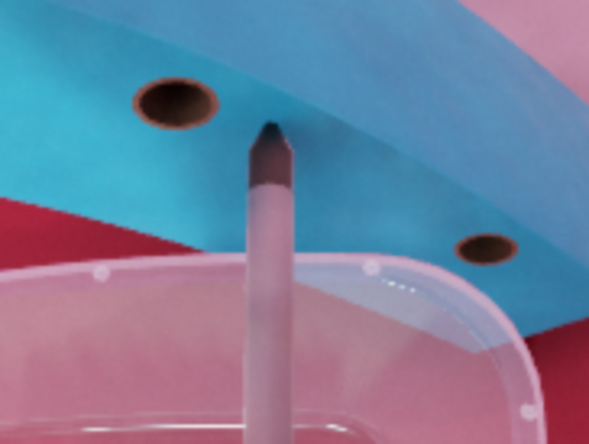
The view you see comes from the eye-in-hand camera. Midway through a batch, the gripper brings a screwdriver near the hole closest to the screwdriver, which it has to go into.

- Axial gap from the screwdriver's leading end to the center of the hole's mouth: 0.6 mm
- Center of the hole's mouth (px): (175, 104)
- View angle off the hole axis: 49°
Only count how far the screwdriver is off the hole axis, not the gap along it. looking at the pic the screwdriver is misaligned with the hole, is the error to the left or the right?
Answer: to the right
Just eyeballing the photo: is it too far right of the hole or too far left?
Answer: It's too far right.
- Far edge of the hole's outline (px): (176, 126)
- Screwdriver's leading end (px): (271, 123)
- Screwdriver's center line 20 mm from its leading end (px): (269, 286)
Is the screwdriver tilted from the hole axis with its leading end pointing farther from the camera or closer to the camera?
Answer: Closer
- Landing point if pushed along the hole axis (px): (271, 119)
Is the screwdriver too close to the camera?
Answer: No.
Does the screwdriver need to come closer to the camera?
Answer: Yes.
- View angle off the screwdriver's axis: 57°
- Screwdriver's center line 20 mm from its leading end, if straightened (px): (268, 275)
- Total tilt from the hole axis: 7°
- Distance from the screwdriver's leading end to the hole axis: 10.3 mm
